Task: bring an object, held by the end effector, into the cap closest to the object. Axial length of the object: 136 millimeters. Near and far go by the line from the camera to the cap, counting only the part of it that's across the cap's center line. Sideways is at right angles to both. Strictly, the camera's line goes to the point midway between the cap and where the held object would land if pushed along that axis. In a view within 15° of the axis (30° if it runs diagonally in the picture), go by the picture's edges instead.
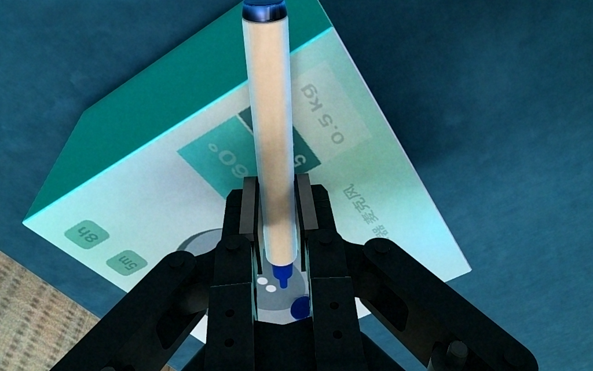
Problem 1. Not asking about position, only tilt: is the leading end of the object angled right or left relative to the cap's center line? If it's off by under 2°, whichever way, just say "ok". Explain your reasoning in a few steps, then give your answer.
Leading end at (283, 285)
50 mm back along its center line: (278, 210)
If it were straight, that would be at (236, 220)
The difference has a component of 40.3 px right
At about 2.31 px/mm, that's 40.3 / 2.31 = 17.4 mm
Its back end leans asin(17.4 / 50) = 20° that way, so its leading end points left
So: Left
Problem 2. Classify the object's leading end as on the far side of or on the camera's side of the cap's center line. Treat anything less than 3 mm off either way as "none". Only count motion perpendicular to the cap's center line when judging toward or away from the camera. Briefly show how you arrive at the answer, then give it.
Leading end at (283, 285), cap at (302, 307)
Gap along the axis ≈ 24.3 mm
Pushed straight in, it lands at (302, 310)
Its miss has a component of 2.7 px towards the camera
Scale that way ≈ 1.46 px/mm
Offset = 2.7 / 1.46 = 1.8 mm
So: none
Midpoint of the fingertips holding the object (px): (278, 201)
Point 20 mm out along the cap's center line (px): (286, 286)
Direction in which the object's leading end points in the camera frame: [0.03, 0.80, 0.60]
